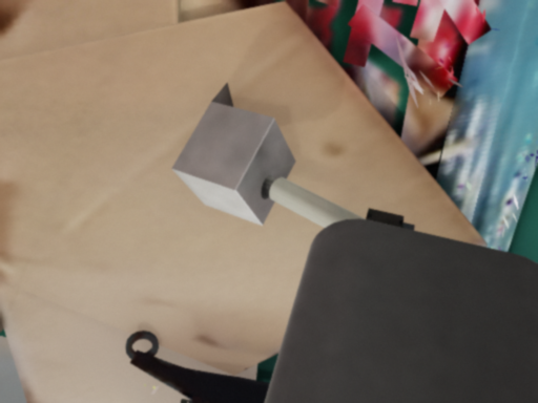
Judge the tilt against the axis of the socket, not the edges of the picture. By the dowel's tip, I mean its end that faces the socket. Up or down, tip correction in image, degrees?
Down 8°
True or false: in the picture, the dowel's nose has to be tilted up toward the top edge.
False
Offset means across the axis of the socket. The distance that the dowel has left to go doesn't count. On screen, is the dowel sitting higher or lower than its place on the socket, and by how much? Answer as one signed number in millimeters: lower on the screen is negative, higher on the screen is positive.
+0.8 mm
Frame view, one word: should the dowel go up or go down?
down
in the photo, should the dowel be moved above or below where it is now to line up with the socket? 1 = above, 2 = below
2
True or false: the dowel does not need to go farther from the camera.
False
